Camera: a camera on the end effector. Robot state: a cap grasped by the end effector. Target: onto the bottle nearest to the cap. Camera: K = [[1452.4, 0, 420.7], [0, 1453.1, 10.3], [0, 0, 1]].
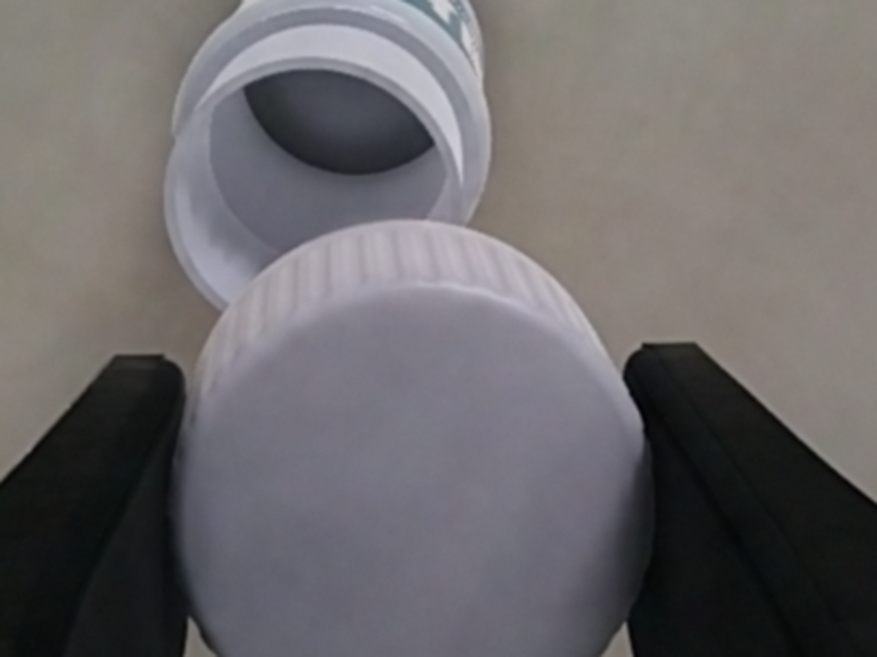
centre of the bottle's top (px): [313, 202]
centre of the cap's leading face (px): [401, 427]
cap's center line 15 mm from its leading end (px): [413, 502]
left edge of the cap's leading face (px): [188, 396]
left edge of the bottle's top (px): [164, 176]
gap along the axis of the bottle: 30.1 mm
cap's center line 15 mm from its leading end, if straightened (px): [394, 522]
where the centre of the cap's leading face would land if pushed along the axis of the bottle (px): [411, 291]

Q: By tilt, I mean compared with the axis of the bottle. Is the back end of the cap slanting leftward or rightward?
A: It slants rightward.

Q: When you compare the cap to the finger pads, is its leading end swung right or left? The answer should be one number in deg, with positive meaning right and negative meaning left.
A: -2

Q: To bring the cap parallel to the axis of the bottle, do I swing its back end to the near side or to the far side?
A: far side

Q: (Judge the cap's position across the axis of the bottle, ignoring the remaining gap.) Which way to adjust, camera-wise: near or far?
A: Near.
